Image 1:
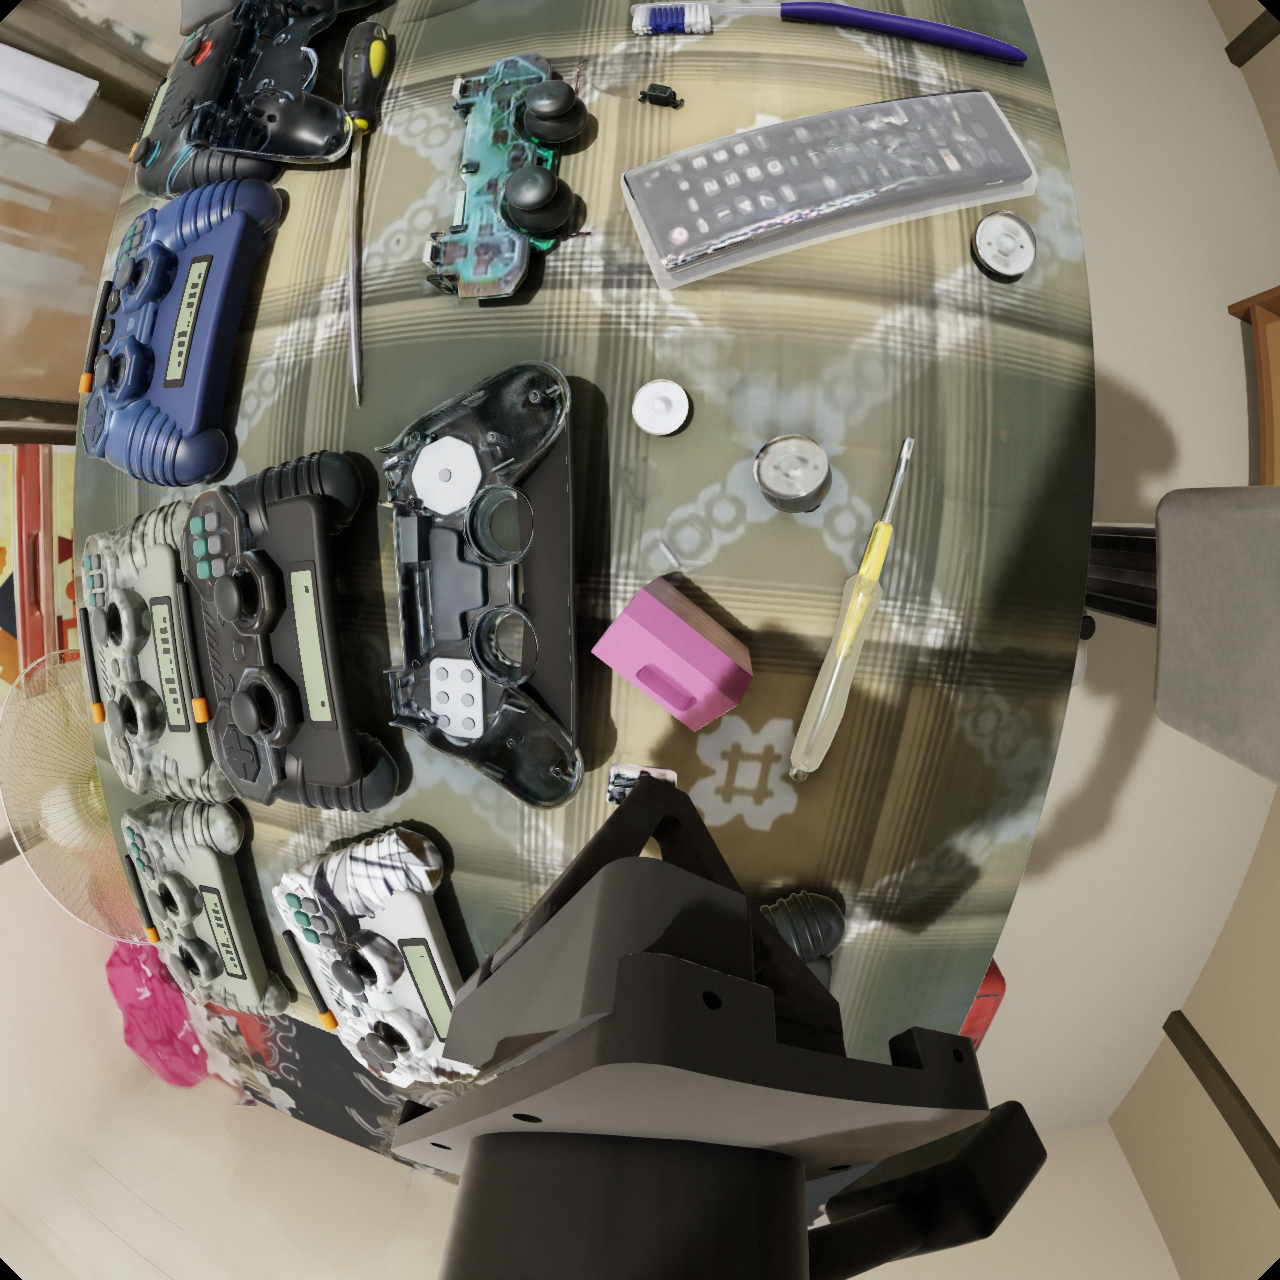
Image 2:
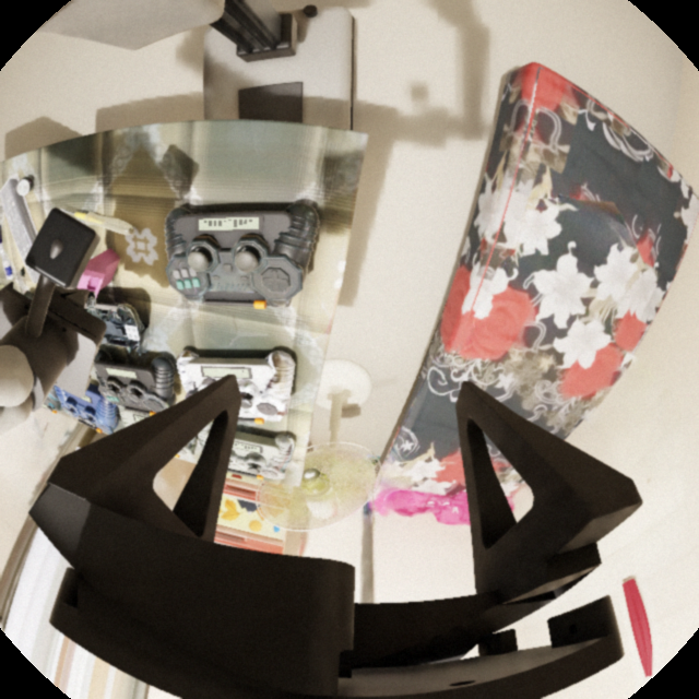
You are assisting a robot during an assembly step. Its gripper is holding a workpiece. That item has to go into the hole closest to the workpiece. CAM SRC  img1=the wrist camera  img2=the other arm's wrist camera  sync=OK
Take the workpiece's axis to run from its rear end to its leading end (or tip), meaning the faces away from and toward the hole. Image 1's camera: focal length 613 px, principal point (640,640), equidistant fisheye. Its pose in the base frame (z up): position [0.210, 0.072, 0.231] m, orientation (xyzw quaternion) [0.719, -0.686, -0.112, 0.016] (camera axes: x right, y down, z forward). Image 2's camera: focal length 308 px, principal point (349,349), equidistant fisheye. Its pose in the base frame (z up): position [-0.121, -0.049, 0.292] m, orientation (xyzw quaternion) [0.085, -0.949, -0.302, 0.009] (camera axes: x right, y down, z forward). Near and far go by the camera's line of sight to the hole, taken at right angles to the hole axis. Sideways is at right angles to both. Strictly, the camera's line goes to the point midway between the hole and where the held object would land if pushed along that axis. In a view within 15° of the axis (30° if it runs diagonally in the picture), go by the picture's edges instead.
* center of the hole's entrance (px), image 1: (666,687)
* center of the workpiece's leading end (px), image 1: (642,776)
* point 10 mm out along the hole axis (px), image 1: (651,711)
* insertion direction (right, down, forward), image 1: [0.47, -0.67, 0.58]
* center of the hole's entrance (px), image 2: (93,283)
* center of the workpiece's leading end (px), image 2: (91,297)
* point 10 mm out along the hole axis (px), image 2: (92,289)
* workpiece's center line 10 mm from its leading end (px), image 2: (89,301)
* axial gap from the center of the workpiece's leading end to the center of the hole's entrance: 31 mm
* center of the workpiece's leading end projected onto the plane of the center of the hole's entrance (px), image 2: (92,278)
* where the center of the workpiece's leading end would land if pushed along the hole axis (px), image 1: (688,698)
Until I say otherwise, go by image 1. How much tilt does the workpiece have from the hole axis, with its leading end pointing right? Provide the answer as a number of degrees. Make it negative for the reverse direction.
-23
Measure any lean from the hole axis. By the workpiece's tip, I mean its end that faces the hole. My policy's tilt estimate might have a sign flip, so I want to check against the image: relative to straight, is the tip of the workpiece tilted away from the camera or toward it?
The tip is tilted away from the camera.
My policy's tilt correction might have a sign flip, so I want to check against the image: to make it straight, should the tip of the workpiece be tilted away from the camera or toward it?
The tip should be tilted toward the camera.
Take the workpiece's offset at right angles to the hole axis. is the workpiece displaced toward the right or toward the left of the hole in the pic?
toward the right
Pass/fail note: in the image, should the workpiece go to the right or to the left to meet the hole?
To the left
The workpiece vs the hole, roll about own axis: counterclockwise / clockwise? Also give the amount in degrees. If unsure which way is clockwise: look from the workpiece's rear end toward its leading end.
21° counterclockwise
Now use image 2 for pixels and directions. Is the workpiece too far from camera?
No
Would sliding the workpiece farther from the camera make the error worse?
No
